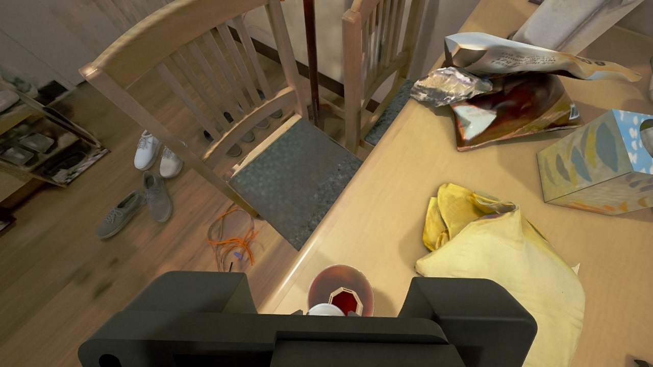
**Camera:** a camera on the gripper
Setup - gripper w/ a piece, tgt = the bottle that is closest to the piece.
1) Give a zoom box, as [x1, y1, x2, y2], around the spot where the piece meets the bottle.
[250, 217, 400, 367]
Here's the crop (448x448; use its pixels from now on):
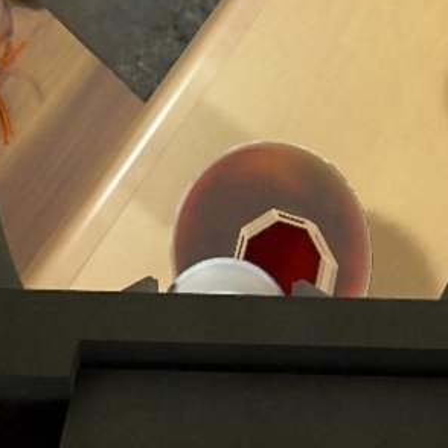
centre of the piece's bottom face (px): [224, 334]
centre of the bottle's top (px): [285, 272]
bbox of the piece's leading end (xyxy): [154, 256, 293, 415]
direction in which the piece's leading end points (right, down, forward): [0.00, 0.25, 0.97]
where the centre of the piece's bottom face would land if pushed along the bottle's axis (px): [224, 328]
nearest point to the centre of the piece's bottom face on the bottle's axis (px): [287, 275]

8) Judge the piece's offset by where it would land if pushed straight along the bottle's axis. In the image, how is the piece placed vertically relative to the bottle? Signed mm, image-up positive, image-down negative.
-11.6 mm

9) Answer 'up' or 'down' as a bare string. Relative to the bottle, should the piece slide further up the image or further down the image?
up

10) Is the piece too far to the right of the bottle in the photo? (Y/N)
N

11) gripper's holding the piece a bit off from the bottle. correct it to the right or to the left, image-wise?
to the right

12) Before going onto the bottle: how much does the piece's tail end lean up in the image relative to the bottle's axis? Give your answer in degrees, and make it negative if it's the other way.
-8.4
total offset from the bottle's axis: 18.7 mm
